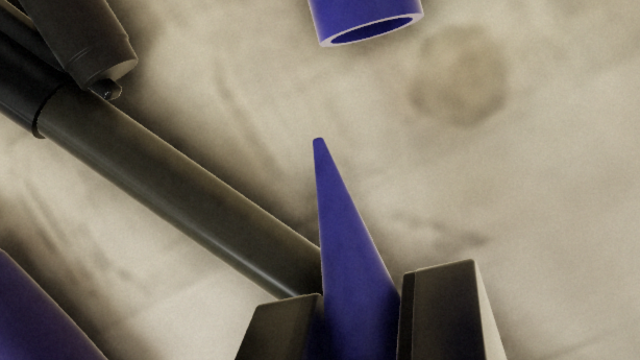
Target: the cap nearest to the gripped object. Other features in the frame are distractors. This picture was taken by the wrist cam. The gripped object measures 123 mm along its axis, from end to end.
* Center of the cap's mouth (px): (371, 30)
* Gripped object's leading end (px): (317, 137)
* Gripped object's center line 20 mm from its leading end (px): (371, 341)
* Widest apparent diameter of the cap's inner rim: 86 px
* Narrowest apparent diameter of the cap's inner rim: 12 px
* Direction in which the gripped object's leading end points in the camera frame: [-0.26, -0.96, 0.08]
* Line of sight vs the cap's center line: 82 degrees
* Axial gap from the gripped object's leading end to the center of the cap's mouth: 9.8 mm
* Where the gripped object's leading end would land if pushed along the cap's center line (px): (291, 40)

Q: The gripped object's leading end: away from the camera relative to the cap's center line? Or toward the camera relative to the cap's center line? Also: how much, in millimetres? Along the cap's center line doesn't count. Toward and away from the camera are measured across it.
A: Toward, 8.1 mm

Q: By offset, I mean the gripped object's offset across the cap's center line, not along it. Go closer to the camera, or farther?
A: Farther.

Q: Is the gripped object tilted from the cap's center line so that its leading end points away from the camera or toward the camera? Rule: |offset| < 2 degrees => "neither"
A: Away
